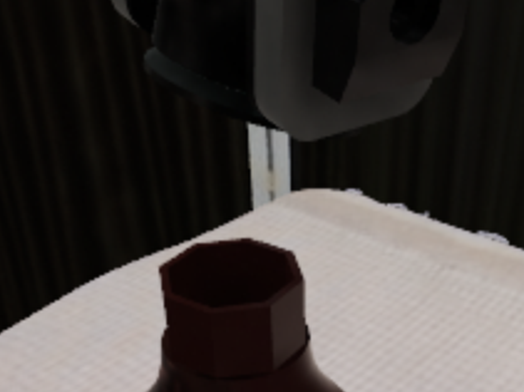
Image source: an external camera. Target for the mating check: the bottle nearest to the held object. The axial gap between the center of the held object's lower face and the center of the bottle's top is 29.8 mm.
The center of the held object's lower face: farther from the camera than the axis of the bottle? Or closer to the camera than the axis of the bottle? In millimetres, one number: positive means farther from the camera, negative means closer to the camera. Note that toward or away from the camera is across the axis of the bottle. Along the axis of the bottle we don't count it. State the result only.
-5.6

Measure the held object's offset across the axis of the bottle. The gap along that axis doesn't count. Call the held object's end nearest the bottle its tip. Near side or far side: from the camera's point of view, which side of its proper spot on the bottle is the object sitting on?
Near side

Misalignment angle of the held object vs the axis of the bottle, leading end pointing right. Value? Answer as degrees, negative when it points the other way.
-18

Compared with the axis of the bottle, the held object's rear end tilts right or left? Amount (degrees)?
18° right

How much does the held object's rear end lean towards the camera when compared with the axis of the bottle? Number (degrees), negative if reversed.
-5

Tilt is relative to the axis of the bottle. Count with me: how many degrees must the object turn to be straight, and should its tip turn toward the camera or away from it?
5 degrees, away from the camera.

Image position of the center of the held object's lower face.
(255, 93)

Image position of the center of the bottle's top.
(231, 272)

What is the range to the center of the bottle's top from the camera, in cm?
13.8 cm

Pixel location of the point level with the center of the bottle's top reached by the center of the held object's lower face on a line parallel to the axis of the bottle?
(265, 288)
